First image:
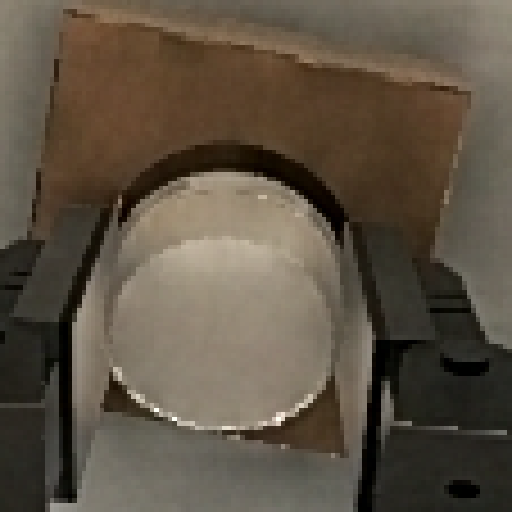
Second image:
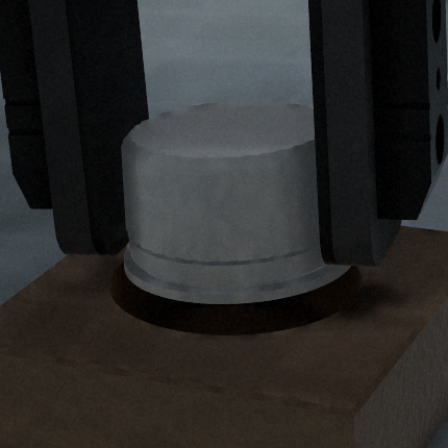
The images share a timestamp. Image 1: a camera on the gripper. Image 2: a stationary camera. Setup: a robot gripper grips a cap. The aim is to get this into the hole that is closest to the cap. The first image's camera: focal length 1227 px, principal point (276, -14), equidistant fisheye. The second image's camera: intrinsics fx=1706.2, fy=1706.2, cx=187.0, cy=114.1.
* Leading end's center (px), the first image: (228, 281)
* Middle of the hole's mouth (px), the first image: (231, 264)
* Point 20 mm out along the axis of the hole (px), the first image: (219, 322)
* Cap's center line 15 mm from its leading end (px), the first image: (224, 328)
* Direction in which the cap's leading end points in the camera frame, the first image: [-0.01, -0.15, 0.99]
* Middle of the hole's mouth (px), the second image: (235, 280)
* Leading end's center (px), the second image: (238, 258)
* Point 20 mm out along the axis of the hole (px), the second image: (229, 140)
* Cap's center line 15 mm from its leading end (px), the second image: (231, 153)
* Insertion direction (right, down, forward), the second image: [0.04, 0.95, 0.31]
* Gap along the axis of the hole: 2.5 mm
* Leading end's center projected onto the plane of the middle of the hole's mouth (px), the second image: (239, 275)
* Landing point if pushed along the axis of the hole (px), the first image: (229, 275)
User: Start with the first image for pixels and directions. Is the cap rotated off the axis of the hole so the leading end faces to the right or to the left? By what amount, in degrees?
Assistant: Left, 2.4°
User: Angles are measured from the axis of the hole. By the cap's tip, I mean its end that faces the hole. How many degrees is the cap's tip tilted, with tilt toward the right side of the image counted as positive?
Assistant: -2.4°
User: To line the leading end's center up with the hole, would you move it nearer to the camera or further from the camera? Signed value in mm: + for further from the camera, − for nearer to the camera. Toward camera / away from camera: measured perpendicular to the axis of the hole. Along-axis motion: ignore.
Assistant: -1.6
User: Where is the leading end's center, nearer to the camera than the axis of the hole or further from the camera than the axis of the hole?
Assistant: Further
